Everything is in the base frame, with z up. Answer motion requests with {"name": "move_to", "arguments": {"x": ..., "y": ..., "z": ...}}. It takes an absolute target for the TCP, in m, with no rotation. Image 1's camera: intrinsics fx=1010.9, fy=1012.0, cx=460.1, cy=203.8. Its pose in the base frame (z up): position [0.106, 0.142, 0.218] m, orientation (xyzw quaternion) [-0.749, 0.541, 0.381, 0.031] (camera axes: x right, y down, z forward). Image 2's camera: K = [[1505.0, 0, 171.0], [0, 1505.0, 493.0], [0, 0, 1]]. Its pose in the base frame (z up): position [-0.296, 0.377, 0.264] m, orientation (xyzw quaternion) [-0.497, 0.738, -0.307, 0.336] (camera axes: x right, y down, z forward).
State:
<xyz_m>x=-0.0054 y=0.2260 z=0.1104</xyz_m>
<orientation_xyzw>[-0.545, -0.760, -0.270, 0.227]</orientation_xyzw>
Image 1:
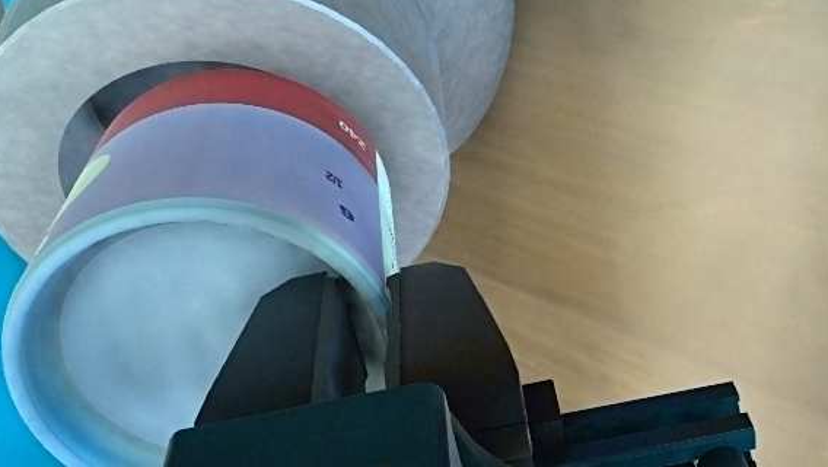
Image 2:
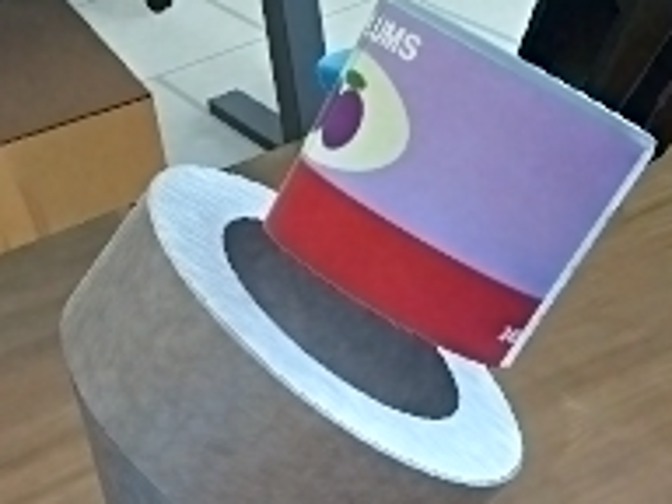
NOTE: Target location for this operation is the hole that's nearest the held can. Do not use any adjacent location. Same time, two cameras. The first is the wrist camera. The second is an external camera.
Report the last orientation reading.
[-0.545, -0.760, -0.270, 0.227]
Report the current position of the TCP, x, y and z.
x=-0.0054 y=0.2260 z=0.1104
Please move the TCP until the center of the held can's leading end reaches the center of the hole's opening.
{"name": "move_to", "arguments": {"x": -0.0058, "y": 0.2365, "z": 0.1087}}
